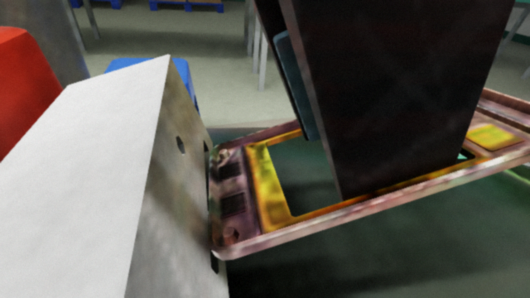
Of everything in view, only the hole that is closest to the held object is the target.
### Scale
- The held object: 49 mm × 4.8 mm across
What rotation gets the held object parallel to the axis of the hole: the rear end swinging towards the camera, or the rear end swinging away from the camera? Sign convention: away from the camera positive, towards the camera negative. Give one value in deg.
1
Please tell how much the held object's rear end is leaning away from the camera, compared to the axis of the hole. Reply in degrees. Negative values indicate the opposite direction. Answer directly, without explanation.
-1
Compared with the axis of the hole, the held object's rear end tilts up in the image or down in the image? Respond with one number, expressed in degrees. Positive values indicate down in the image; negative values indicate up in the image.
0
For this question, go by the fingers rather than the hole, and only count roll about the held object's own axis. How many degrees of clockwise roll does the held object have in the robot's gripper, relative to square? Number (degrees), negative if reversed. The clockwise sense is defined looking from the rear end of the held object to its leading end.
9
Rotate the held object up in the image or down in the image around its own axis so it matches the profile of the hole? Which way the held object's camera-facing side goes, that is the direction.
down
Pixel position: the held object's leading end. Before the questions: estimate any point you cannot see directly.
(211, 192)
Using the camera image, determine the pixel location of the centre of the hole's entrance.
(209, 192)
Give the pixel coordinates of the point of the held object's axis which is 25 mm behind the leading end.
(287, 167)
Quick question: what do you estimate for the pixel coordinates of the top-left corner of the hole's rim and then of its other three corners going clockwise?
(203, 138), (208, 148), (219, 277), (211, 268)
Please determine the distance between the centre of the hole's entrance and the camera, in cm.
7.9 cm
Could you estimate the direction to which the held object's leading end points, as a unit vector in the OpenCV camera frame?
[-0.95, 0.31, -0.01]
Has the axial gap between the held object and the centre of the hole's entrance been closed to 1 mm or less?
yes
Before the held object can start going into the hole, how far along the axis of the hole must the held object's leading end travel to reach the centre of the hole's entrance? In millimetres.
0.5 mm
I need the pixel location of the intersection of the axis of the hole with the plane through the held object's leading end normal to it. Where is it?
(211, 192)
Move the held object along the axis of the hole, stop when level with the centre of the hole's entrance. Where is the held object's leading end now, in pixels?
(209, 193)
